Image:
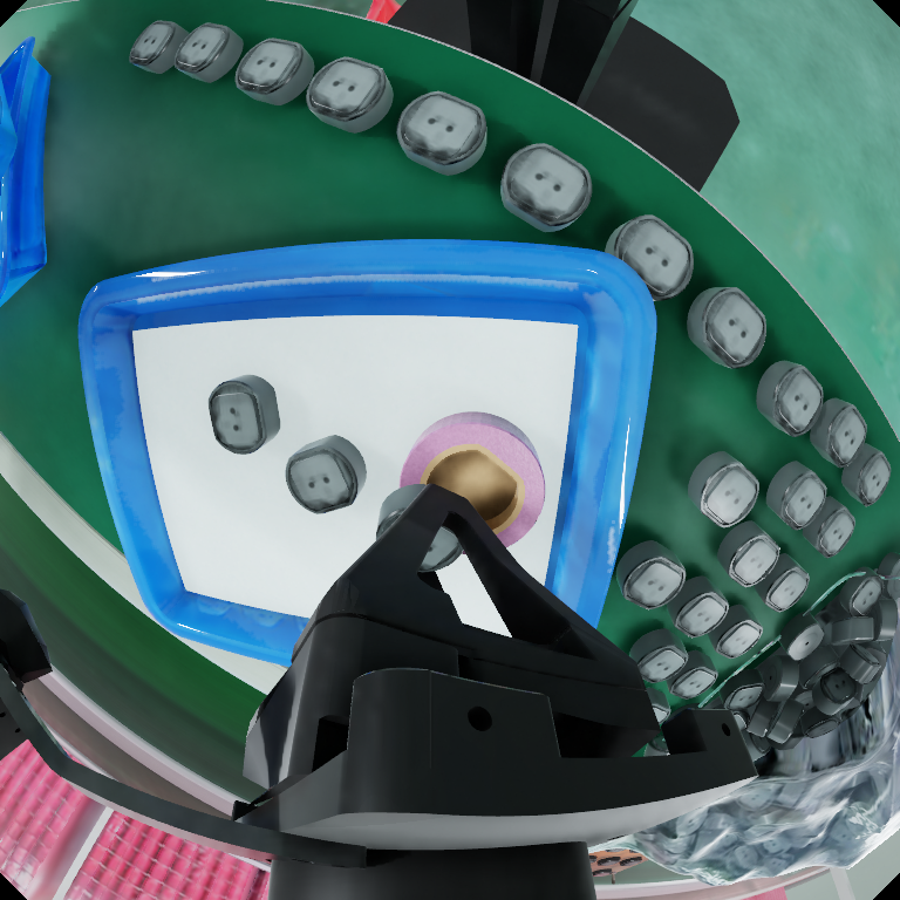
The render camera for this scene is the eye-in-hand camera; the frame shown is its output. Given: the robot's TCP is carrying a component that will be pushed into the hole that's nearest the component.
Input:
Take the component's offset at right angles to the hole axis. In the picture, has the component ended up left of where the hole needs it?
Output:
Yes
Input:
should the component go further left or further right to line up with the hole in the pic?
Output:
further right
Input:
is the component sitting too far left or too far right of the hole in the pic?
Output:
too far left
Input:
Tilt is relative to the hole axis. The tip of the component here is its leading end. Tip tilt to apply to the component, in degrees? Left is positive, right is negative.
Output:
-9°
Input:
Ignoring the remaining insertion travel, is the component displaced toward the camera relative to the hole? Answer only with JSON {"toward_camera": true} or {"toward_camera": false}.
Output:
{"toward_camera": false}
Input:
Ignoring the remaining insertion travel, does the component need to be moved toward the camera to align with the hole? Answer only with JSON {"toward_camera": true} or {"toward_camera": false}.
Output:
{"toward_camera": true}
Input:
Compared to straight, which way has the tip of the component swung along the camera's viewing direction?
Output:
Toward the camera
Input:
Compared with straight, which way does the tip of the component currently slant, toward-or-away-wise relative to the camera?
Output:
Toward the camera
